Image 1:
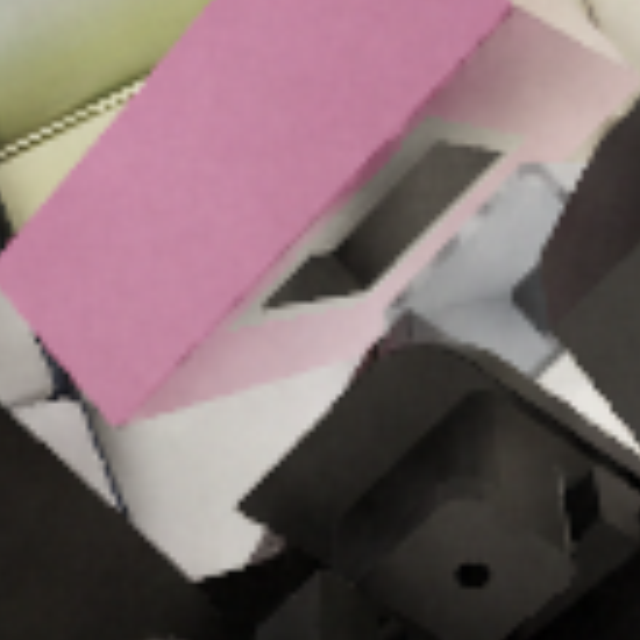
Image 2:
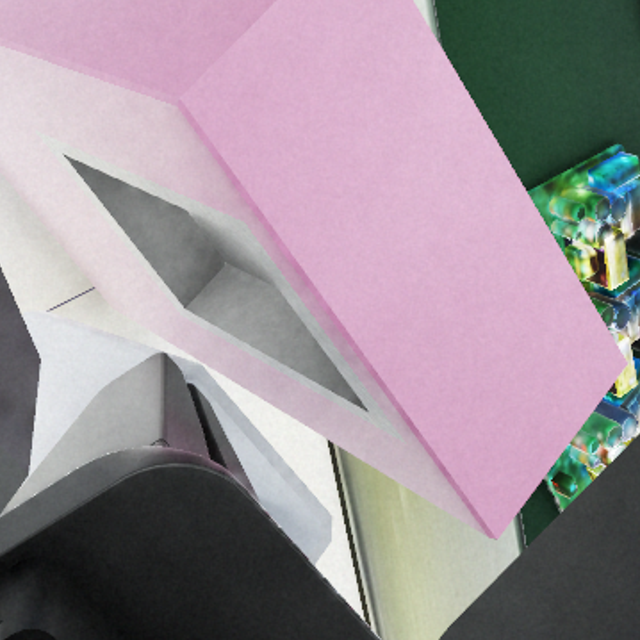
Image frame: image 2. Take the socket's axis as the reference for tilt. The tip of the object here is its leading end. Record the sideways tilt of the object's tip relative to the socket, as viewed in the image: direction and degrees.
Left, 3°
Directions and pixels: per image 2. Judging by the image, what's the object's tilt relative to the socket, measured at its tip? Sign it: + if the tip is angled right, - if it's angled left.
-3°
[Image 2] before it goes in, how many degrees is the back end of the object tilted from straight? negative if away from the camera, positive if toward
+4°
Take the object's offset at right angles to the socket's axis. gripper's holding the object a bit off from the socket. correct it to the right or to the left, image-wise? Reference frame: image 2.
to the left
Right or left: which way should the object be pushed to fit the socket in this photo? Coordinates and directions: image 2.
It should be pushed to the left.
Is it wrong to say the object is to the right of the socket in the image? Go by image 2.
No
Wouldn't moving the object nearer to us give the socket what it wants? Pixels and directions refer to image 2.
Yes
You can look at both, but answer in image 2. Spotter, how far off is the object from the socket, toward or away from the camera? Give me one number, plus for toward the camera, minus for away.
-10.4 mm
